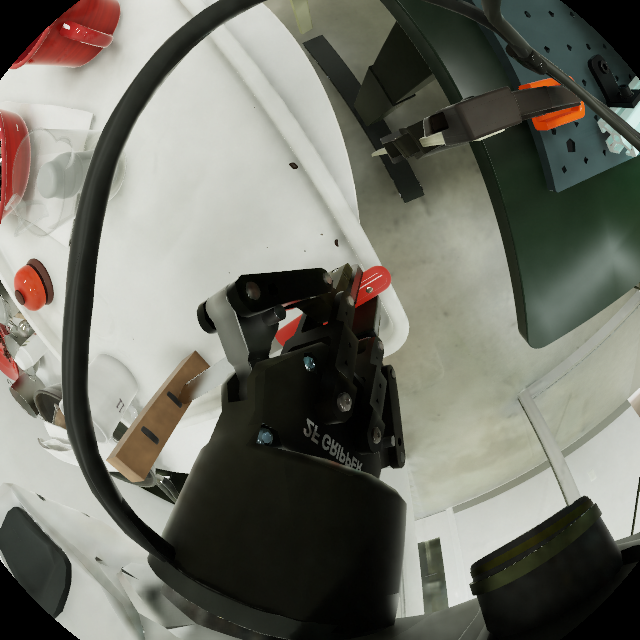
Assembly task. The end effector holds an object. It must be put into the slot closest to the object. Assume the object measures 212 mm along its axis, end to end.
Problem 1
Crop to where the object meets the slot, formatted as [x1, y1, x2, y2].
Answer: [120, 360, 220, 460]
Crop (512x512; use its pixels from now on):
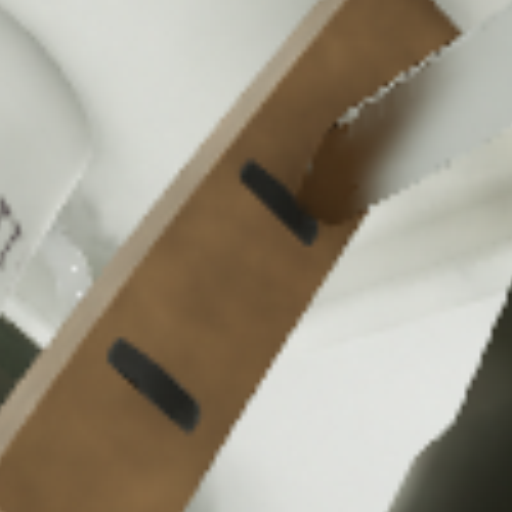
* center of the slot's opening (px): [280, 201]
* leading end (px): [301, 210]
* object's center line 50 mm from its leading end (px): [465, 105]
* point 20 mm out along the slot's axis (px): [335, 168]
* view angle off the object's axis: 40°
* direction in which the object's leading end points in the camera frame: [-0.82, 0.51, 0.27]
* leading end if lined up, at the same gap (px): [285, 198]

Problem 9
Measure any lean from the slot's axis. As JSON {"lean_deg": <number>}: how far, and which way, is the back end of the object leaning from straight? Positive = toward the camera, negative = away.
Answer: {"lean_deg": -4}

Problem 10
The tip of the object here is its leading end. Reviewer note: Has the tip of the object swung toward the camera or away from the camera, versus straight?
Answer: The tip has swung 4° toward the camera.

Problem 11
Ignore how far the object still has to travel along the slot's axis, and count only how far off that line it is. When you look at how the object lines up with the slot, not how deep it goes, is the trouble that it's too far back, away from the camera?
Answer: Yes

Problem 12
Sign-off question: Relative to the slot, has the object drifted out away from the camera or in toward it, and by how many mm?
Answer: Out away from the camera, 2 mm
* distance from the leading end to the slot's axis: 4 mm
